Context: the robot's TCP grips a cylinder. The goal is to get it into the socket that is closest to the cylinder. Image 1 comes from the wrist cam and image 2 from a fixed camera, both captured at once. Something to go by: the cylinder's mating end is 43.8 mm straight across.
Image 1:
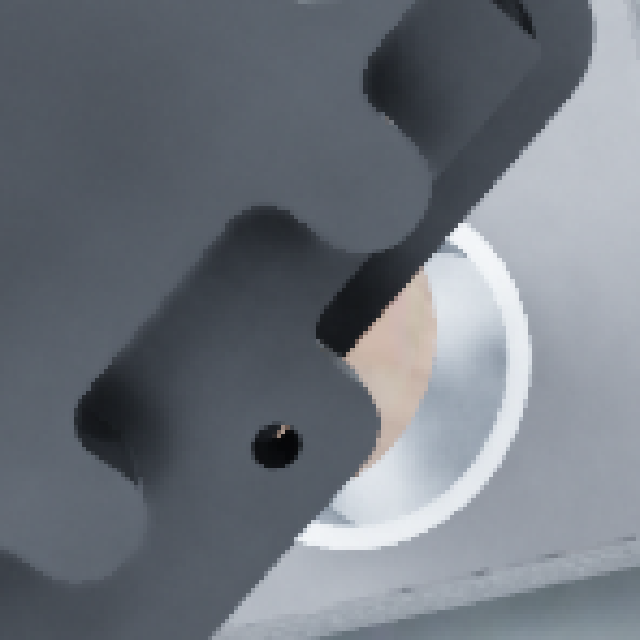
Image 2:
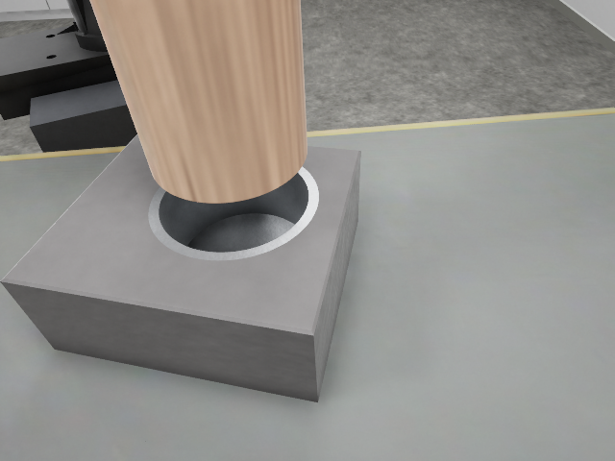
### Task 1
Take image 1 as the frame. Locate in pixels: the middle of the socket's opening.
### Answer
[355, 368]
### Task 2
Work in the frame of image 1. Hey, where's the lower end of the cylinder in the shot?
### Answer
[287, 342]
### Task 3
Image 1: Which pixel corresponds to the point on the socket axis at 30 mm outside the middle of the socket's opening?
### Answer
[264, 331]
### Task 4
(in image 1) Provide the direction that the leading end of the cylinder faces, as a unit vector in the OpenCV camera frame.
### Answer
[0.41, 0.19, 0.89]
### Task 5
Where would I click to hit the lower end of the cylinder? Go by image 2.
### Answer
[230, 153]
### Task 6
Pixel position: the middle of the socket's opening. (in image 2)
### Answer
[234, 198]
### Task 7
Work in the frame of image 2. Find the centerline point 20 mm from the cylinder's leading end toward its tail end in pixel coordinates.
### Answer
[217, 86]
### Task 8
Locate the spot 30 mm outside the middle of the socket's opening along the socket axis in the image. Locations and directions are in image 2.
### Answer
[216, 111]
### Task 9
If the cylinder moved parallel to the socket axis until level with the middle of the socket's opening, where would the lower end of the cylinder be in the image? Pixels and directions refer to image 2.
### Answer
[239, 202]
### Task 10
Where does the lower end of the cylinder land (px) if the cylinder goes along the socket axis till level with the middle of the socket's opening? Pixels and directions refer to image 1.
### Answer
[339, 363]
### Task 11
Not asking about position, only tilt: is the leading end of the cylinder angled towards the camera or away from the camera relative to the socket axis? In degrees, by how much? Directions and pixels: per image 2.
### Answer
1° away
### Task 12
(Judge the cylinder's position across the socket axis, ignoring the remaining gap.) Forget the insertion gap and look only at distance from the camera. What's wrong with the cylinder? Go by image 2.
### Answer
Too close to the camera.
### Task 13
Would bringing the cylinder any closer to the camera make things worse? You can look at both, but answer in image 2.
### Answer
Yes
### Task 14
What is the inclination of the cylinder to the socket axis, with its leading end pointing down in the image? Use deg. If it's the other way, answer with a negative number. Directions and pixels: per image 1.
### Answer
1
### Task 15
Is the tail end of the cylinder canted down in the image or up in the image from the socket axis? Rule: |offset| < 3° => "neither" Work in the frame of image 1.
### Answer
neither
